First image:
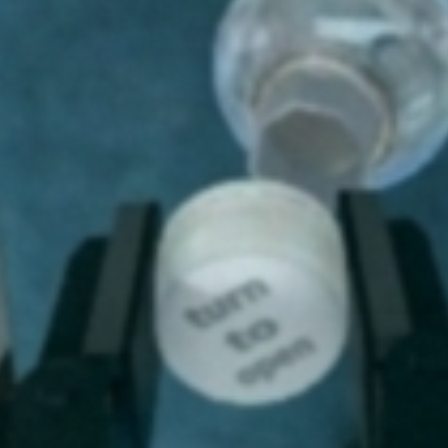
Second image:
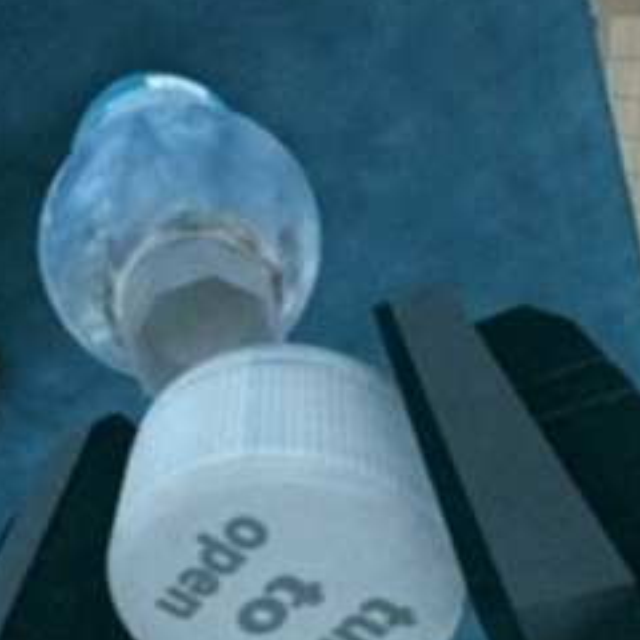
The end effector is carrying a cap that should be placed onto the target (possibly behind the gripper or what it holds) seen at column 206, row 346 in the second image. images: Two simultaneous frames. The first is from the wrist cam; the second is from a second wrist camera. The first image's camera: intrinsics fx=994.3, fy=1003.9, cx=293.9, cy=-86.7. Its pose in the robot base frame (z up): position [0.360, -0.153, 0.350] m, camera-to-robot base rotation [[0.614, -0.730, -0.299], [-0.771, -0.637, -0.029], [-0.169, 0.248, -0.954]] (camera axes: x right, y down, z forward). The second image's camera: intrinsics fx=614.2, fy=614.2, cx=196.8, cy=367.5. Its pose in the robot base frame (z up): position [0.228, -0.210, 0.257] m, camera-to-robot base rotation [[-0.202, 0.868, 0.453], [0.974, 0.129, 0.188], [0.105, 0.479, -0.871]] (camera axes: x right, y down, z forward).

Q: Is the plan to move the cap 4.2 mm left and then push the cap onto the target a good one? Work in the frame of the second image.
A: Not yet. Tilt the cap's back end 13° right and 4° to the far side, pivoting on its leading end. Then make that move, and slide it straight on.
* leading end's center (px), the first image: [251, 257]
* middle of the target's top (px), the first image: [309, 159]
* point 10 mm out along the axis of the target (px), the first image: [301, 185]
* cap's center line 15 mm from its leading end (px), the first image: [251, 324]
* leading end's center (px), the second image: [280, 475]
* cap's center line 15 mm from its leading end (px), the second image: [278, 587]
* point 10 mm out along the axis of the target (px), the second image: [214, 379]
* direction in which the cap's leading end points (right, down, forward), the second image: [0.13, -0.48, 0.87]
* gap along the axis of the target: 34.1 mm
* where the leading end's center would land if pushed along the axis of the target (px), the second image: [231, 334]
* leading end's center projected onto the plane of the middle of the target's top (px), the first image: [287, 157]
